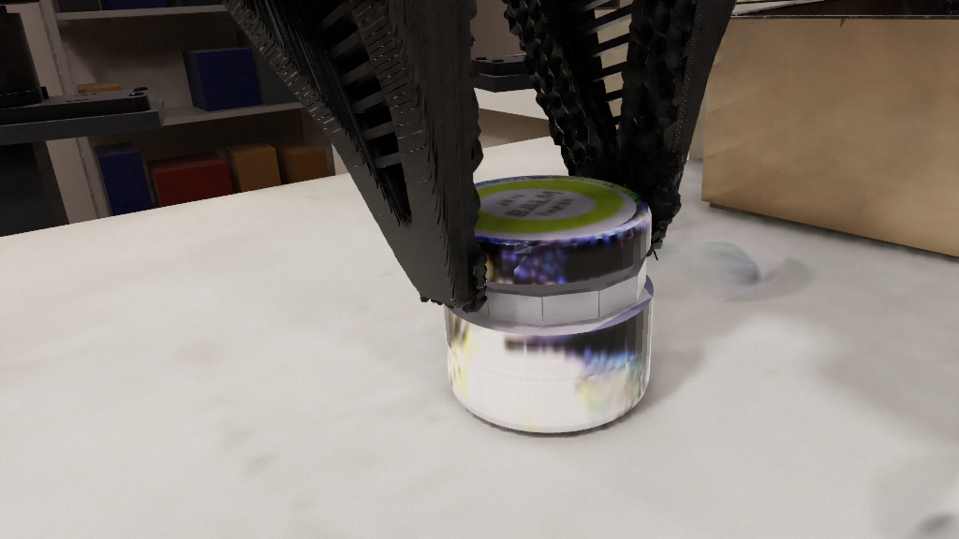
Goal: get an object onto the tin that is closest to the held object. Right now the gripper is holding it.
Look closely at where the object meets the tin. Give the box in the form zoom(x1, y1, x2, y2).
zoom(280, 30, 680, 430)
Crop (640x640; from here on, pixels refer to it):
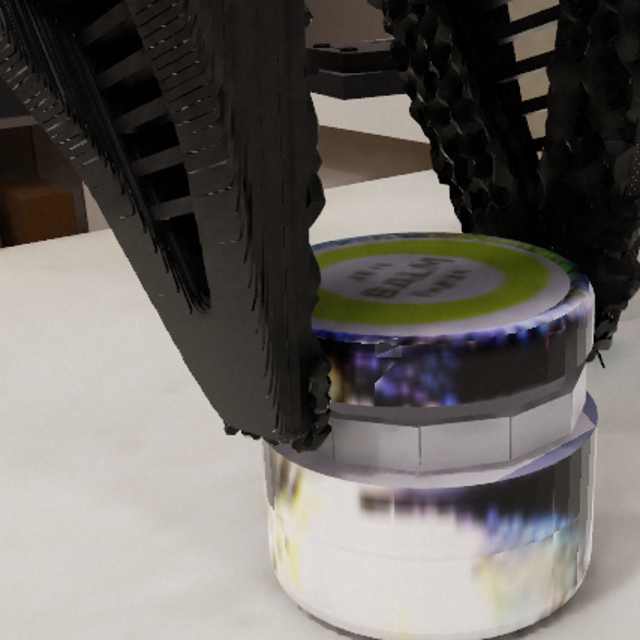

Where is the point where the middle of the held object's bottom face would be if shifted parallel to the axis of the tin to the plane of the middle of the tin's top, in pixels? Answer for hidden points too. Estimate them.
(413, 356)

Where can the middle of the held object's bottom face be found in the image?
(412, 335)

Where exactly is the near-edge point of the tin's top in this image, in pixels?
(427, 426)

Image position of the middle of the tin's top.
(425, 362)

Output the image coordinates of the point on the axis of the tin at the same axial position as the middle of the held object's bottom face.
(424, 341)

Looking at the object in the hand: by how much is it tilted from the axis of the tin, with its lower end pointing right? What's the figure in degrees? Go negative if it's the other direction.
-1

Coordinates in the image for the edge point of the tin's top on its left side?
(269, 366)

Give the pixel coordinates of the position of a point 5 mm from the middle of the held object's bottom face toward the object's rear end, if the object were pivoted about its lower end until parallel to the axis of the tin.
(411, 293)

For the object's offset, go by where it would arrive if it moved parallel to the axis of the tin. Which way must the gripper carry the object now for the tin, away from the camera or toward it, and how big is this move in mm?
Toward the camera, 2.1 mm.

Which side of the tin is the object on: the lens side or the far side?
the far side

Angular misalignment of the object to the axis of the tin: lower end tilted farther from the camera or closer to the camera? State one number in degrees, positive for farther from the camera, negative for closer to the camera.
1

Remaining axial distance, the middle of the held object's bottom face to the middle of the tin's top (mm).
2.5 mm
